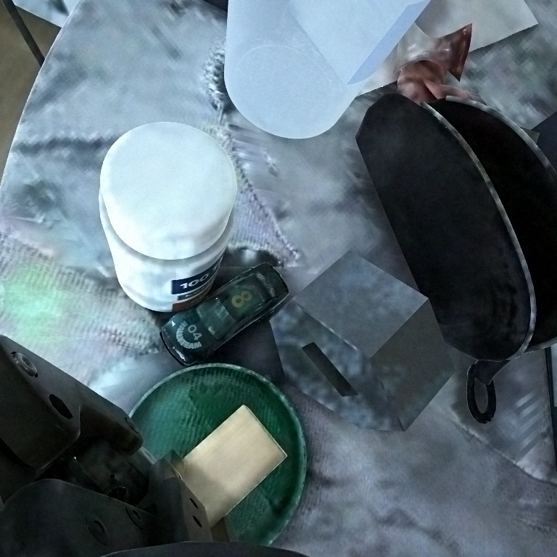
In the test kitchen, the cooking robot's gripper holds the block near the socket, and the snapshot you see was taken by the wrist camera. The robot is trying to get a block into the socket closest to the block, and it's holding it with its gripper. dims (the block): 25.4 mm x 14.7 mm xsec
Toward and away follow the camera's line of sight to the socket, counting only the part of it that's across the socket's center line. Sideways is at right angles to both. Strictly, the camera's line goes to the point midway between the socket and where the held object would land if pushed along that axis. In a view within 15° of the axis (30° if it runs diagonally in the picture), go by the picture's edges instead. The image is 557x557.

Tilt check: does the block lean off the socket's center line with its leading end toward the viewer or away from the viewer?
toward
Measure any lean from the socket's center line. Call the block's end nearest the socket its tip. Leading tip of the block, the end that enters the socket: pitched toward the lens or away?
Toward the lens
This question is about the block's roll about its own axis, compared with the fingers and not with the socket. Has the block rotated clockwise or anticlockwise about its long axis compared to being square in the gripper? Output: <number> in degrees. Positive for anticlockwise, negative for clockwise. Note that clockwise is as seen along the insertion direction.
18.5
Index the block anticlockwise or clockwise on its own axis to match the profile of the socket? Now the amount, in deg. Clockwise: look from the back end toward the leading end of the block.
15.1° clockwise
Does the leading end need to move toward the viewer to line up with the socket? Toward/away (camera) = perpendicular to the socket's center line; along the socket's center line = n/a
yes
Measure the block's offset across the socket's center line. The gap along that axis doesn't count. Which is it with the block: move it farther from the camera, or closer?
Move it closer to the camera, 10.5 mm.
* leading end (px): (266, 430)
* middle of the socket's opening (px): (328, 370)
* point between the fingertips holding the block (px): (179, 506)
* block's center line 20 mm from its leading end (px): (227, 466)
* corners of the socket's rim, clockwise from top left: (300, 347), (313, 341), (359, 395), (342, 396)
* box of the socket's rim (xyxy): [300, 341, 359, 396]
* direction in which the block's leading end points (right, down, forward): [0.75, -0.63, 0.20]
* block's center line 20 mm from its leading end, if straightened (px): (227, 467)
